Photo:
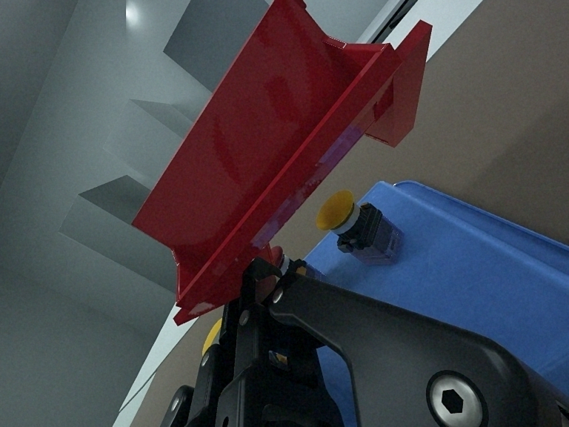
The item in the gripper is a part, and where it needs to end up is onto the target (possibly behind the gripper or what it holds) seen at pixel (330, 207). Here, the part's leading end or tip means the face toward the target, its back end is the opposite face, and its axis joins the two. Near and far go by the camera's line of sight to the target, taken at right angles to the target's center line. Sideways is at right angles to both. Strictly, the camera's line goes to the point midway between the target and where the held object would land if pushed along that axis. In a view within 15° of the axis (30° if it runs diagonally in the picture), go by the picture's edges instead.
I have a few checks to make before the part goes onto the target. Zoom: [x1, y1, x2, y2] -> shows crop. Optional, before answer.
[190, 60, 490, 360]
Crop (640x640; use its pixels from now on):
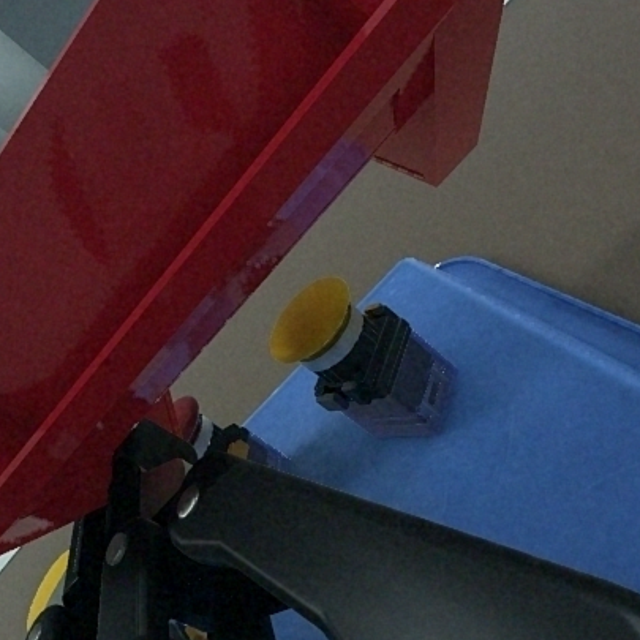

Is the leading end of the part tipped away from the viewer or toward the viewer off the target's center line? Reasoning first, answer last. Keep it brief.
If it were straight, the part would be seen about 78° from end-on
It's seen about 66° from end-on
Its back end leans 78 - 66 = 12° toward the viewer, so its leading end points away from the viewer
=> Away

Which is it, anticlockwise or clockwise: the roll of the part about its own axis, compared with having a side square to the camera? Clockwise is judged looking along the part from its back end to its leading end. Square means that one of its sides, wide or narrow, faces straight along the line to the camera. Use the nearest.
Clockwise

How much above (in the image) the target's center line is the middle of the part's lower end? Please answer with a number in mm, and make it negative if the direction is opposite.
4.9

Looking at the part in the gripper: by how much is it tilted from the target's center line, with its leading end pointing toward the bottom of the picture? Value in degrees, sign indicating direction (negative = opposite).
-2

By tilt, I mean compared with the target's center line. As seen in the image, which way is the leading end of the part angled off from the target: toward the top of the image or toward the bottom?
top
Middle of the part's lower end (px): [225, 235]
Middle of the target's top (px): [300, 313]
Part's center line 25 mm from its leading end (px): [171, 193]
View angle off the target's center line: 66°
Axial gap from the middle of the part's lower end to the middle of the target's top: 42.2 mm
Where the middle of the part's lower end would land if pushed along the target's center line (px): [308, 303]
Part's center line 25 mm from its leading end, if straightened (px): [170, 190]
